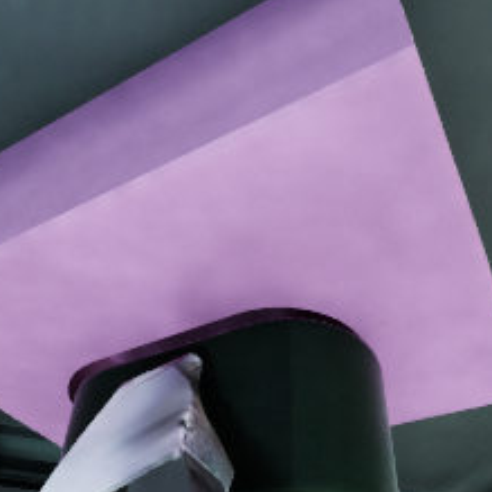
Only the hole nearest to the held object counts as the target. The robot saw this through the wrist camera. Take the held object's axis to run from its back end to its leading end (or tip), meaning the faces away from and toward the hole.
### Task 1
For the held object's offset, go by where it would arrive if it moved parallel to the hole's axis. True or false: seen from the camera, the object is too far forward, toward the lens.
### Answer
True

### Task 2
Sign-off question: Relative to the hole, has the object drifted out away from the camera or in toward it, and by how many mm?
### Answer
In toward the camera, 2 mm

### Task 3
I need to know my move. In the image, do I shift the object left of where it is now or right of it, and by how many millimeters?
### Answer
Left of it, 2 mm

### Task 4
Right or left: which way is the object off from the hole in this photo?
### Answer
It's off to the right.

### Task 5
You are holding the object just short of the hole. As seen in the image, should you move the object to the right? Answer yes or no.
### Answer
No
